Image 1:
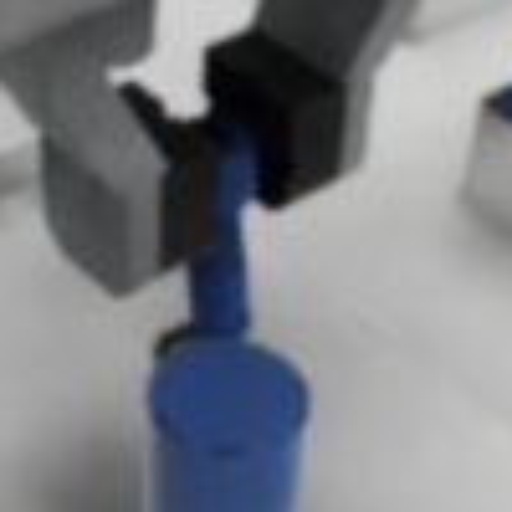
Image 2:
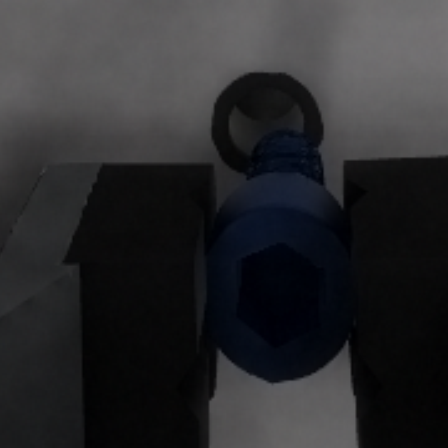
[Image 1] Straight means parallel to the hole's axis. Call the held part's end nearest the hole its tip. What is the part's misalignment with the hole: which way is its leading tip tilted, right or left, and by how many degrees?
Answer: Right, 10 degrees
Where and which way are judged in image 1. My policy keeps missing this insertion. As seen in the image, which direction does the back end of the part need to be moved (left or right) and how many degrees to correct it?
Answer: Right, 10 degrees
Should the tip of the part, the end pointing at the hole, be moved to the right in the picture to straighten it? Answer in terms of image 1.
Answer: No
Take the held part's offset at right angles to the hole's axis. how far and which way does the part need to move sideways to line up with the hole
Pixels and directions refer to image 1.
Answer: 2.7 mm left
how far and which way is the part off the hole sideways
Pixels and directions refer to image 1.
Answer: 2.7 mm right
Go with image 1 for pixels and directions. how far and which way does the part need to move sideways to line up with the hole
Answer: 2.7 mm left
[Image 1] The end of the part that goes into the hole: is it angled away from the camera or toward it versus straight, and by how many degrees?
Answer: Toward the camera, 6°
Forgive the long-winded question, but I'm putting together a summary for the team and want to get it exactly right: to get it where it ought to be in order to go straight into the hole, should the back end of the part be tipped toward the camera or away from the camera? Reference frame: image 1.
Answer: Toward
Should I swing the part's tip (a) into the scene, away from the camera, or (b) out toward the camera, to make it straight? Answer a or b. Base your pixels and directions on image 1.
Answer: a
